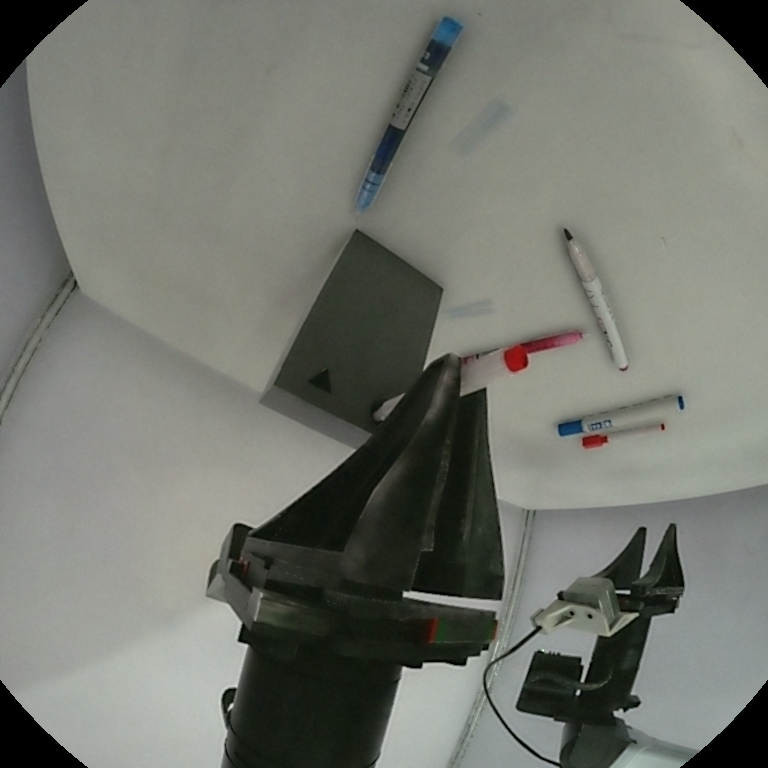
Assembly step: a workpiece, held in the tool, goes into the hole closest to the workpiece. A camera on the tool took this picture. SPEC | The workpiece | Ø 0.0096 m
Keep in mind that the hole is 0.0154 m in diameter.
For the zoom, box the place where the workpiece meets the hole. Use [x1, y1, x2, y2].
[330, 360, 430, 460]
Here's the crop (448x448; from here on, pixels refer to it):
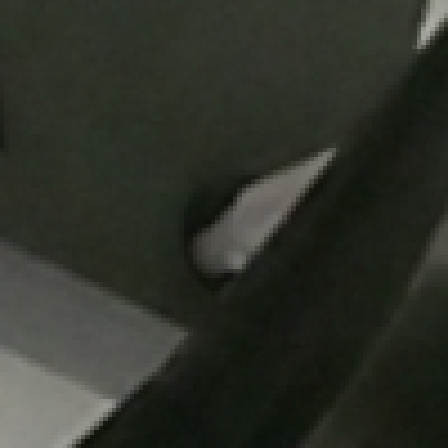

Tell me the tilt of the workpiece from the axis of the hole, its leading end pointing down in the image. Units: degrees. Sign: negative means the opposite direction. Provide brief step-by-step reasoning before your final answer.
Leading end at [204, 255]
10 mm back along its center line: [256, 234]
If it were straight, that would be at [252, 238]
The difference has a component of 2.1 px up in the image
At about 9.73 px/mm, that's 2.1 / 9.73 = 0.2 mm
Its back end leans asin(0.2 / 10) = 1° that way, so its leading end points down in the image
So: 1

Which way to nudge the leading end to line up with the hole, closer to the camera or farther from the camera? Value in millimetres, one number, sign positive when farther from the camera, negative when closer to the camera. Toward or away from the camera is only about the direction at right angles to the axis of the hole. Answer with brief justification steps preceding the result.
Leading end at [204, 255], hole at [241, 238]
Gap along the axis ≈ 1.0 mm
Pushed straight in, it lands at [200, 257]
Its miss has a component of 45.4 px closer to the camera
Scale that way ≈ 7.7 px/mm
Offset = 45.4 / 7.7 = 5.9 mm
So: 5.9
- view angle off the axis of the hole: 33°
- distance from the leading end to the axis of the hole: 5.9 mm
